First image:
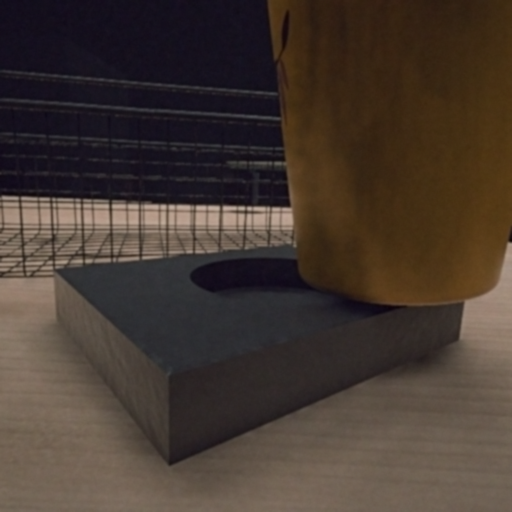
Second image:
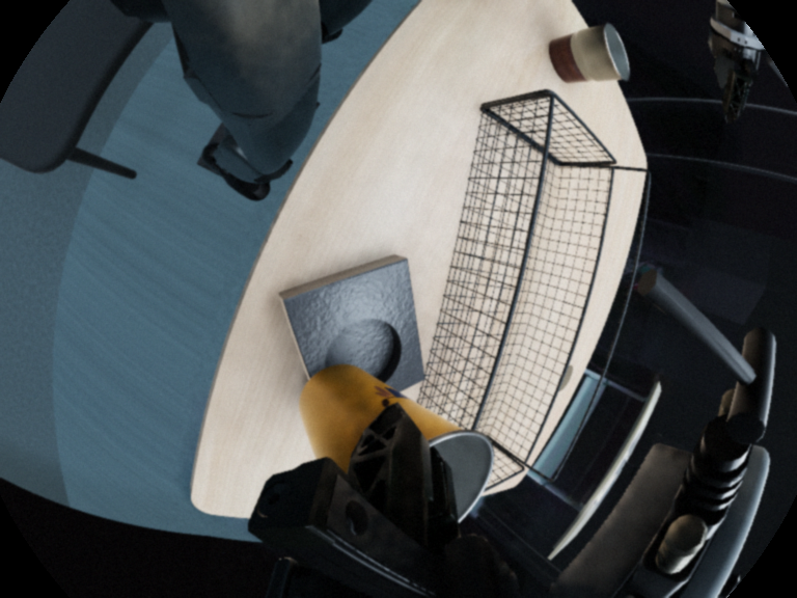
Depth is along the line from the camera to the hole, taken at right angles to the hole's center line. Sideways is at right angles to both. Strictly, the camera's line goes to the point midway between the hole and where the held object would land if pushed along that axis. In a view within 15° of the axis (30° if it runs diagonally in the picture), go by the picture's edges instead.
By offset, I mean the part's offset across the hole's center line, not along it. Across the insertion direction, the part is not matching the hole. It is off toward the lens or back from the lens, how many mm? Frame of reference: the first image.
Toward the lens, 4.3 mm.
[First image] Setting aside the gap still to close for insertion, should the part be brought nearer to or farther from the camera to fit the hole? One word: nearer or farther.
farther
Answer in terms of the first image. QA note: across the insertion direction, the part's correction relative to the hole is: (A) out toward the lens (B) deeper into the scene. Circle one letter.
B
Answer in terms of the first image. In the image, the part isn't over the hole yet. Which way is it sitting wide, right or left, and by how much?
Right, 36.7 mm
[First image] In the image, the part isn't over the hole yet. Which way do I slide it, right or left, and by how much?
Left, 36.7 mm
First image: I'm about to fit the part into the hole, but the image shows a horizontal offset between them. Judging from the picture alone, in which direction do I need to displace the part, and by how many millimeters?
Left, 36.7 mm.
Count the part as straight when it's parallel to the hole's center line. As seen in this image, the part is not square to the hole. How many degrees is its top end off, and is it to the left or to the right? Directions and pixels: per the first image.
4 degrees, to the left
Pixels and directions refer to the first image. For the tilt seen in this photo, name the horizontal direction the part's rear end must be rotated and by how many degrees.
Right, 4°
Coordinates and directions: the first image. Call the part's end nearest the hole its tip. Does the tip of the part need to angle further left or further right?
Further left
